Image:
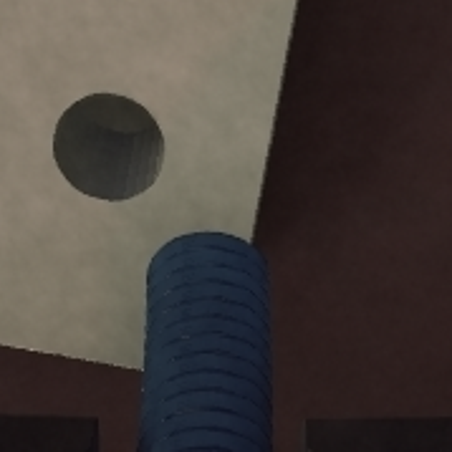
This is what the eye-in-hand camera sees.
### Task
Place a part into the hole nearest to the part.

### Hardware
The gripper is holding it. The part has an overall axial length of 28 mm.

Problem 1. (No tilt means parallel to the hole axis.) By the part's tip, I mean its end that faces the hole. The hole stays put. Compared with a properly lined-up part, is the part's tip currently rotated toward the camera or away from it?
The tip is rotated 24° toward the camera.
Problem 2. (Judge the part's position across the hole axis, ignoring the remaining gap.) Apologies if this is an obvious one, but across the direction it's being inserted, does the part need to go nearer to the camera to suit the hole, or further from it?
further
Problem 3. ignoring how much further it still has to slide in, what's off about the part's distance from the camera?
it's too close
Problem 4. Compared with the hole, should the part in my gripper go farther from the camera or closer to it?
It should go farther from the camera.
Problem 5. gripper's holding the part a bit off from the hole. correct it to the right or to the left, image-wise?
to the left
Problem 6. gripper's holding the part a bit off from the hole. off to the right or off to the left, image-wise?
to the right
